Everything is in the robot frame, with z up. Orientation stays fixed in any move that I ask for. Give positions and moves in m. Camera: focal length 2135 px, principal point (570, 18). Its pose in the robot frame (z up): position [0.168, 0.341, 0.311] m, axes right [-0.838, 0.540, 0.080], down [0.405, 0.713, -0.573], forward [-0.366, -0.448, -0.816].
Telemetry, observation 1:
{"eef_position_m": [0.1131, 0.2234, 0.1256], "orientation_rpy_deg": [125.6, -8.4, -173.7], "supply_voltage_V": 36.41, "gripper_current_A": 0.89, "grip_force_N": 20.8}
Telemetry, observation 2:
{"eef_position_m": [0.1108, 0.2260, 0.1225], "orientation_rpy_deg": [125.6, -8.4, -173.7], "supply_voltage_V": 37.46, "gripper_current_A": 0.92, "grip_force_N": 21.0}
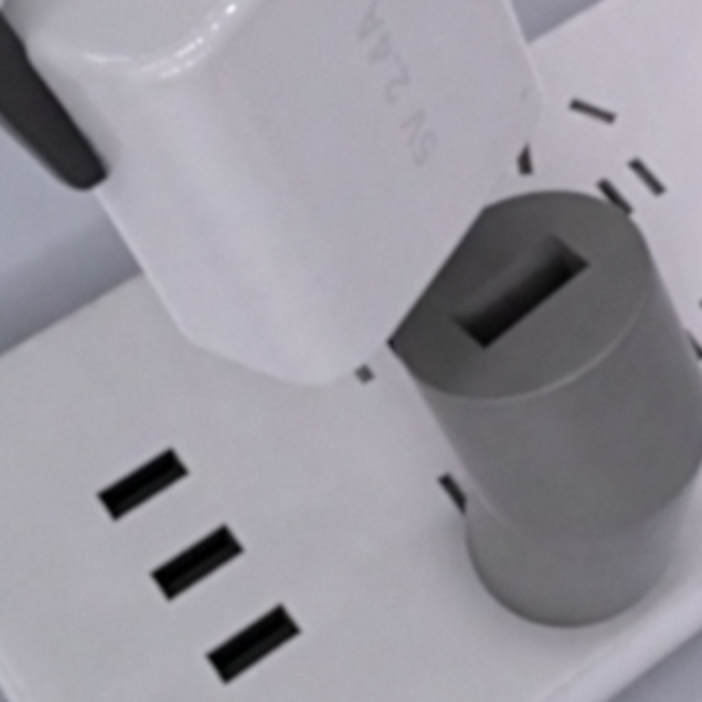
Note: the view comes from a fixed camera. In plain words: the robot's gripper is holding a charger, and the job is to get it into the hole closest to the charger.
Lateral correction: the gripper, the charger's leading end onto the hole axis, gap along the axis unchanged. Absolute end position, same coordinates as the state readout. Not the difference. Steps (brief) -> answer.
Now at [0.1108, 0.2260, 0.1225]
Move by [-0.0107, 0.0047, 0.0044]
x: 0.1108 - 0.0107 = 0.1001
y: 0.2260 + 0.0047 = 0.2307
z: 0.1225 + 0.0044 = 0.1269
Answer: [0.1001, 0.2307, 0.1269]

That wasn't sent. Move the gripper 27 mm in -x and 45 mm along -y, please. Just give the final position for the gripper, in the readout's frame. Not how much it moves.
[0.0838, 0.1810, 0.1225]
